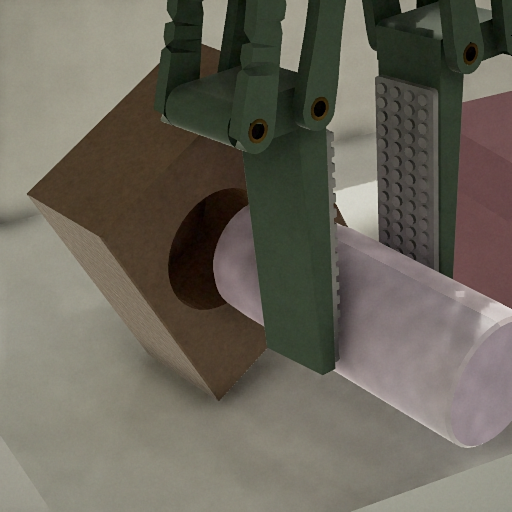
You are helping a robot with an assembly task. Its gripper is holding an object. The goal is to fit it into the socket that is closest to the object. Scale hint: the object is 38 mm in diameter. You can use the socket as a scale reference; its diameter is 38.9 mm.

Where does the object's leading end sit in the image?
(253, 248)
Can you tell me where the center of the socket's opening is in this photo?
(219, 249)
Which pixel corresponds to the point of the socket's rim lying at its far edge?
(258, 270)
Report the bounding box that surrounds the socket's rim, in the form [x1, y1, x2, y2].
[168, 188, 268, 309]
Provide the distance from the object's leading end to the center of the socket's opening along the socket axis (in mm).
1.7
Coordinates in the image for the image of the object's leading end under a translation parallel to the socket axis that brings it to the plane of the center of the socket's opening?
(249, 247)
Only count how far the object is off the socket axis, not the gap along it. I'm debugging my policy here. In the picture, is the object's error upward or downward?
Upward
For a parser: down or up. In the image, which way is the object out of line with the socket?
up
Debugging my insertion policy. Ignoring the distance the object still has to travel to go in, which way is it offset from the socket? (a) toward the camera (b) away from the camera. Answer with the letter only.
b
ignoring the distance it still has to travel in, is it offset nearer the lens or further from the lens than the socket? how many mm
further from the lens, 11.2 mm
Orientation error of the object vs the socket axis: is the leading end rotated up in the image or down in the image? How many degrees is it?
0.7 degrees up
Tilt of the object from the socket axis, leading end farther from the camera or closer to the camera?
closer
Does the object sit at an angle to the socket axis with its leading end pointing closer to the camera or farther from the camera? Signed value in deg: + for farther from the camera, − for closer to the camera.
-2.0
